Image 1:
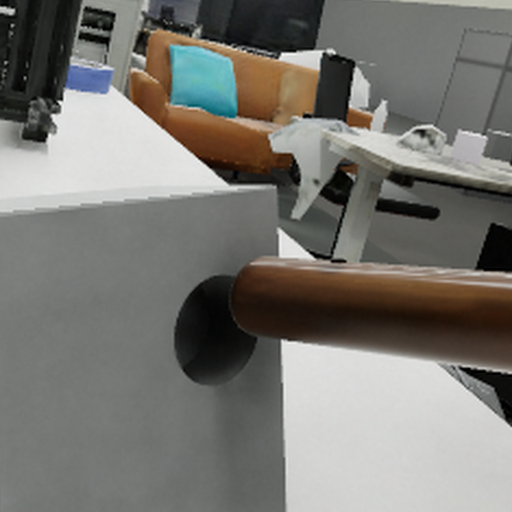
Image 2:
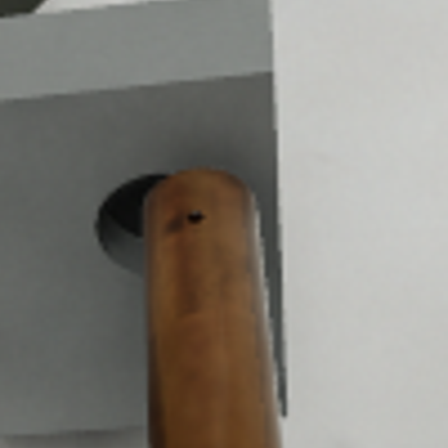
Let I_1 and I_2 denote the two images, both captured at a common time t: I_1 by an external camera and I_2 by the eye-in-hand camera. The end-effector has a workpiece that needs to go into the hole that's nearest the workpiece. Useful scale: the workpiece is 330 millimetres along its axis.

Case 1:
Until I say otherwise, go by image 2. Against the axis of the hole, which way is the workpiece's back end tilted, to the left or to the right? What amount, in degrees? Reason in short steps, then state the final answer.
Leading end at x=198, y=202
30 mm back along its center line: x=206, y=322
If it were straight, that would be at x=193, y=323
The difference has a component of 13.3 px to the right
At about 7.81 px/mm, that's 13.3 / 7.81 = 1.7 mm
Its back end leans asin(1.7 / 30) = 3° that way, so its leading end points to the left
Answer: right, 3 deg
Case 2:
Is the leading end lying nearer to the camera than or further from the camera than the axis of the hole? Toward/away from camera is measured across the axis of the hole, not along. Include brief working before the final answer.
Image 2: leading end at x=198, y=202, hole at x=165, y=228
Image 1: leading end at x=251, y=294, hole at x=219, y=330
Let g be the gap along the axis, d the offset away from image 2's camera, and s the offset to the right in image 2
s ≈ 4.6 mm
In image 2 it looks -4.0 mm out along the axis: 0.5 g + 0.86 d - 0.02 s = -4.0
In image 1 it looks 4.2 mm out along the axis: 0.79 g + 0.08 d + 0.61 s = 4.2
Solving: g = 2.4 mm, d = -5.9 mm
Answer: nearer
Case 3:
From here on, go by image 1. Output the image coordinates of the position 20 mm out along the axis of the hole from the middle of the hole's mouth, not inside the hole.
x=331, y=348
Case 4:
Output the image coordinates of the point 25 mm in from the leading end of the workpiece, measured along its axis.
x=403, y=311
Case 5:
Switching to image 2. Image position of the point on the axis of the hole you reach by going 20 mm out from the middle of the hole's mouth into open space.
x=160, y=304
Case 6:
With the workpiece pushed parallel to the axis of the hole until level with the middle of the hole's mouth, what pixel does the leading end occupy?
x=198, y=193
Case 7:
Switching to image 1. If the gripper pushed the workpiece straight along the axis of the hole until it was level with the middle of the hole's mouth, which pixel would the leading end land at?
x=239, y=293
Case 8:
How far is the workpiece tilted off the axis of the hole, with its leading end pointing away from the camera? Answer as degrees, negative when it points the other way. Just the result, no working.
-3
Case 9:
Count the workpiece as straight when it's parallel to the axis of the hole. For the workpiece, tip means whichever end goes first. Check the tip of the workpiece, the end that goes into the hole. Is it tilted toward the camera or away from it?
Toward the camera
